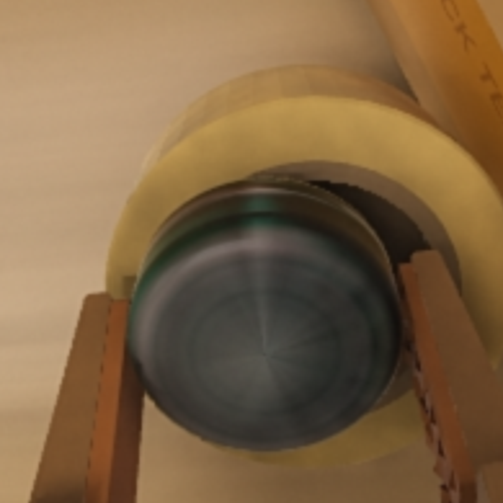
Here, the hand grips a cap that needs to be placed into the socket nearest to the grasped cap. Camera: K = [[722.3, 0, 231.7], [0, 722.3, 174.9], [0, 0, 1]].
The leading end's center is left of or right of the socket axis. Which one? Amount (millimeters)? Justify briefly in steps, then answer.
Leading end at (264, 291), socket at (312, 301)
Gap along the axis ≈ 4.9 mm
Pushed straight in, it lands at (263, 278)
Its miss has a component of 45.6 px left
Scale that way ≈ 5.86 px/mm
Offset = 45.6 / 5.86 = 7.8 mm
Answer: left, 7.8 mm
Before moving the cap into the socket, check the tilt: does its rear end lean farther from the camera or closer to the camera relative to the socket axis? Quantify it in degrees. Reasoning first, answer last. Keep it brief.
Leading end at (264, 291)
10 mm back along its center line: (265, 327)
If it were straight, that would be at (266, 323)
The difference has a component of 4.1 px farther from the camera
At about 5.82 px/mm, that's 4.1 / 5.82 = 0.7 mm
Its rear end leans asin(0.7 / 10) = 4° that way, so its leading end points closer to the camera
Answer: farther, 4°
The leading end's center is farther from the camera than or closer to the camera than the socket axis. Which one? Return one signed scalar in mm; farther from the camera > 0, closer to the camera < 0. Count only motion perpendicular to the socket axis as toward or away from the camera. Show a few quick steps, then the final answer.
Leading end at (264, 291), socket at (312, 301)
Gap along the axis ≈ 4.9 mm
Pushed straight in, it lands at (263, 278)
Its miss has a component of 28.6 px closer to the camera
Scale that way ≈ 5.22 px/mm
Offset = 28.6 / 5.22 = 5.5 mm
Answer: -5.5
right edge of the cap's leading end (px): (391, 279)
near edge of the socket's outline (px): (299, 182)
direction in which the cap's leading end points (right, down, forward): [0.02, -0.40, 0.92]
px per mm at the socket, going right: 5.8
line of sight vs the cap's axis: 33°
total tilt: 4°
